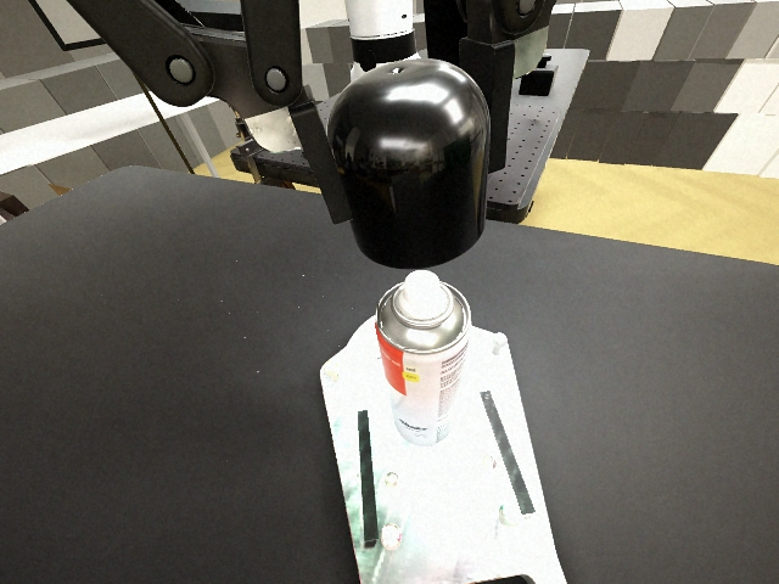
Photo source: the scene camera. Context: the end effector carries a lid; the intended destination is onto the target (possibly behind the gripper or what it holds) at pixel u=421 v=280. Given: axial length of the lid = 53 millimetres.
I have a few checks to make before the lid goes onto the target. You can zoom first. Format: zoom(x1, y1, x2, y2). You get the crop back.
zoom(250, 20, 600, 370)
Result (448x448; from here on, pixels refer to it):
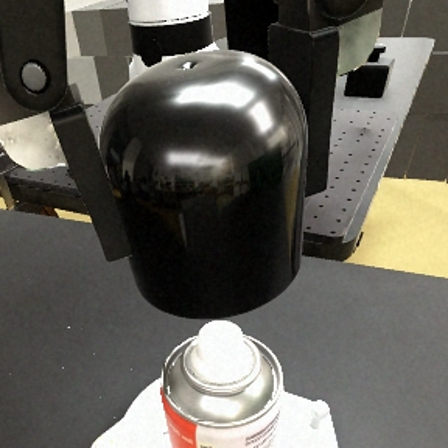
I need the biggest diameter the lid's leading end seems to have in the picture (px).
168 px
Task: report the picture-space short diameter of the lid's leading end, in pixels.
105 px
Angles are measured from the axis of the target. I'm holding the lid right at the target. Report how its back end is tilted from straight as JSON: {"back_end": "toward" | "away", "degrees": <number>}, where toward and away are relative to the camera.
{"back_end": "toward", "degrees": 3.8}
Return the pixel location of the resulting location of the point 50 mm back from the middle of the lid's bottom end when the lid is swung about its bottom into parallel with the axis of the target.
[210, 72]
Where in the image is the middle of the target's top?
[220, 333]
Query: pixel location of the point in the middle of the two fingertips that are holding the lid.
[207, 220]
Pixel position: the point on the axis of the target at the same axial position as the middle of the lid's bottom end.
[218, 263]
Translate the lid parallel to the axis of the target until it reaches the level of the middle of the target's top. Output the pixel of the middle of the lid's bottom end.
[216, 329]
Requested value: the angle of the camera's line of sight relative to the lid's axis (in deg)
52.1°
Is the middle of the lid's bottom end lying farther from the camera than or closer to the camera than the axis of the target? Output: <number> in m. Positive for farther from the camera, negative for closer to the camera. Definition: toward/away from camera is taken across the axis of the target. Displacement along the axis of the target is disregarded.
+0.0023
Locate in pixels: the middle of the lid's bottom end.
[215, 259]
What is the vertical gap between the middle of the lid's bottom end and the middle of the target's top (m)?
0.0314 m
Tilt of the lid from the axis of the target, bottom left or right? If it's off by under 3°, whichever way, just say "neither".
right
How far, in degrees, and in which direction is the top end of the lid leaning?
5.2° to the left
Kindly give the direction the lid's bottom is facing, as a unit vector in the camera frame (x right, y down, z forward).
[0.18, 0.63, 0.76]
